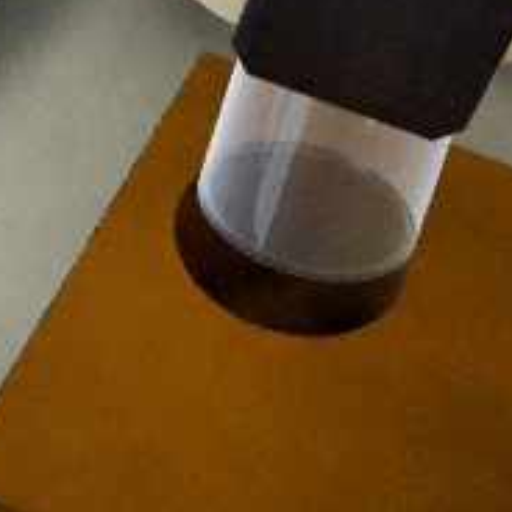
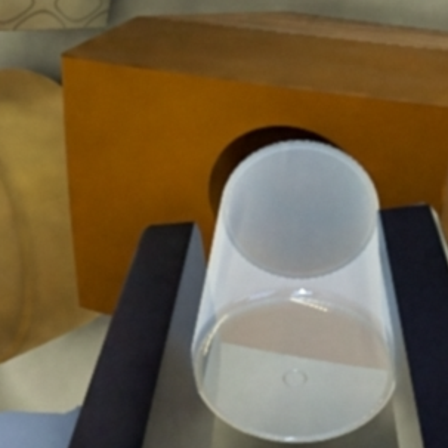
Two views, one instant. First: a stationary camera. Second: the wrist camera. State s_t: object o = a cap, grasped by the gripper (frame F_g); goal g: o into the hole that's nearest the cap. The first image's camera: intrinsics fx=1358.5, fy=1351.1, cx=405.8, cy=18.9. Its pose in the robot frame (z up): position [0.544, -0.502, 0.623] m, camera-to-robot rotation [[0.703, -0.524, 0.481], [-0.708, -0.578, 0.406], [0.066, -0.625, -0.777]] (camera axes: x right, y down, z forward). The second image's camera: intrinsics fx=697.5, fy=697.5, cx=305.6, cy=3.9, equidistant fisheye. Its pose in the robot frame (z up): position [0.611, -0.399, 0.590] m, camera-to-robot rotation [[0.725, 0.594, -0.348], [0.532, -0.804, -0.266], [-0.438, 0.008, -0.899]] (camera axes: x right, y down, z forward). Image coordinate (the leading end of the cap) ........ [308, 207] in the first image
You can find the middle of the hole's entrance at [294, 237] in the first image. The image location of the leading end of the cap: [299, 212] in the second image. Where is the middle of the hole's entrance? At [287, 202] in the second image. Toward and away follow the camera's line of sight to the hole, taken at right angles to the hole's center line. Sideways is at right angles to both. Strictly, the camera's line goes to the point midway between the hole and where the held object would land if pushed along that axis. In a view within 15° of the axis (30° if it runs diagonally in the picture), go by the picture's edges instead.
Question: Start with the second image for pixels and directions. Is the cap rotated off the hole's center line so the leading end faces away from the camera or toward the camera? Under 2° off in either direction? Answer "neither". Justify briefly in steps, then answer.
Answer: Leading end at [299, 212]
30 mm back along its center line: [296, 337]
If it were straight, that would be at [243, 335]
The difference has a component of 16.9 px toward the camera
At about 6.8 px/mm, that's 16.9 / 6.8 = 2.5 mm
Its rear end leans asin(2.5 / 30) = 5° that way, so its leading end points away from the camera
Final answer: Away
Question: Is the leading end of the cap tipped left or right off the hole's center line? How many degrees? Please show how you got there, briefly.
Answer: Leading end at [299, 212]
30 mm back along its center line: [296, 337]
If it were straight, that would be at [243, 335]
The difference has a component of 47.9 px right
At about 9.21 px/mm, that's 47.9 / 9.21 = 5.2 mm
Its rear end leans asin(5.2 / 30) = 10° that way, so its leading end points left
Final answer: Left, 10°
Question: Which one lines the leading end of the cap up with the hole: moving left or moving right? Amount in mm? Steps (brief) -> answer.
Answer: Leading end at [299, 212], hole at [287, 202]
Gap along the axis ≈ 2.3 mm
Pushed straight in, it lands at [303, 205]
Its miss has a component of 15.8 px right
Scale that way ≈ 6.7 px/mm
Offset = 15.8 / 6.7 = 2.4 mm
Final answer: Left, 2.4 mm
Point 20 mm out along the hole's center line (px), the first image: [343, 97]
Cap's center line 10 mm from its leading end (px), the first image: [335, 127]
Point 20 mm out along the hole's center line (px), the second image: [251, 272]
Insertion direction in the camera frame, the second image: [0.20, -0.19, 0.96]
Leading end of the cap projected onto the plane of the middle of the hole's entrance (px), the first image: [303, 222]
